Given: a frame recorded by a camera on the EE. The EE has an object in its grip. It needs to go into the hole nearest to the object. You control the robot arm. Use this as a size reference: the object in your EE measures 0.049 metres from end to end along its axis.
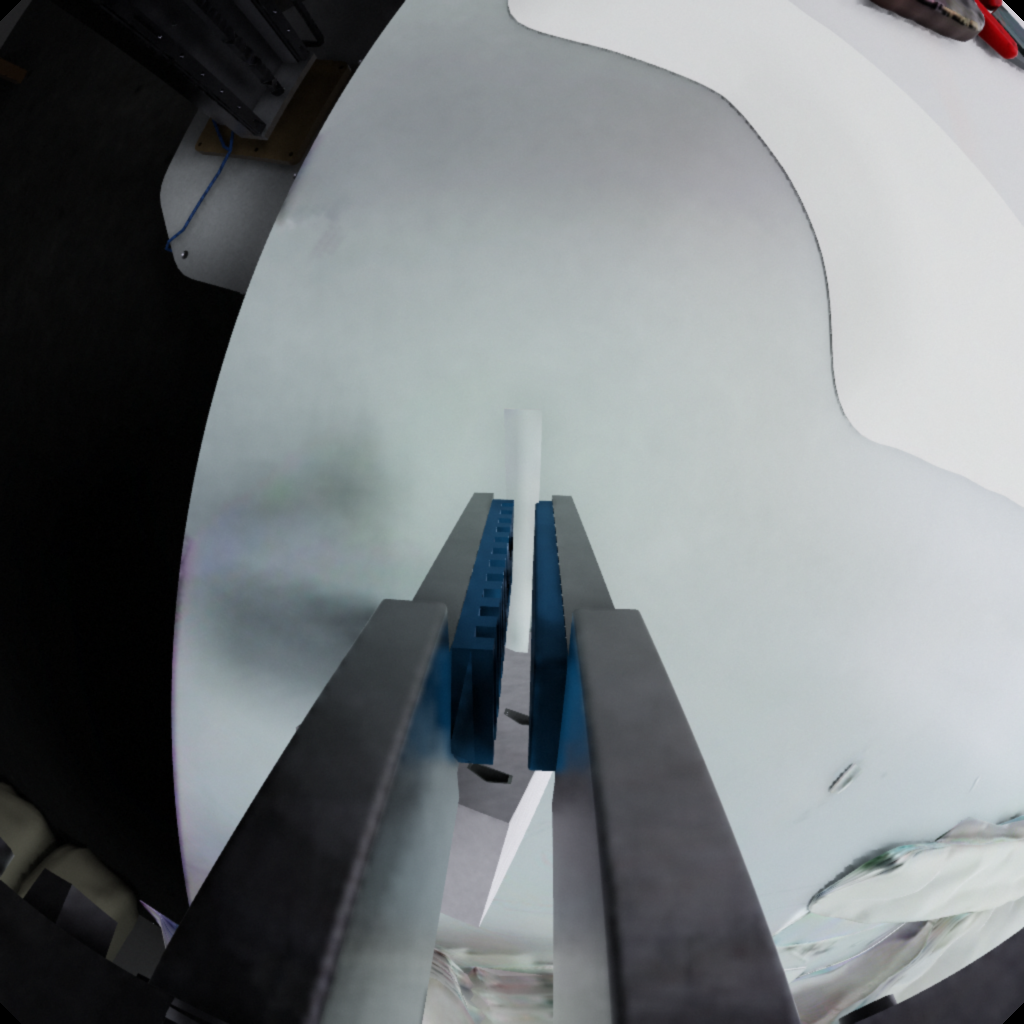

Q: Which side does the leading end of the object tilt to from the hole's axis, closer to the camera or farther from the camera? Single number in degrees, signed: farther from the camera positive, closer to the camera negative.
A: 7
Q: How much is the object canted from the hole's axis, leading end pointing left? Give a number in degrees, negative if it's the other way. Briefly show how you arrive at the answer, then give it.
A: Leading end at (516,649)
30 mm back along its center line: (519,512)
If it were straight, that would be at (544,509)
The difference has a component of 22.9 px left
At about 5.46 px/mm, that's 22.9 / 5.46 = 4.2 mm
Its rear end leans asin(4.2 / 30) = 8° that way, so its leading end points right
=> -8
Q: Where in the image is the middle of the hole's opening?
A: (522,719)
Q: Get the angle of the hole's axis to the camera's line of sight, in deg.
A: 53
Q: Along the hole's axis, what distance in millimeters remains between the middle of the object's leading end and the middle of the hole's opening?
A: 16.0 mm
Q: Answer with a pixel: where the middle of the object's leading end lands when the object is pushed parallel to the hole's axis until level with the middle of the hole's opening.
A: (503,710)
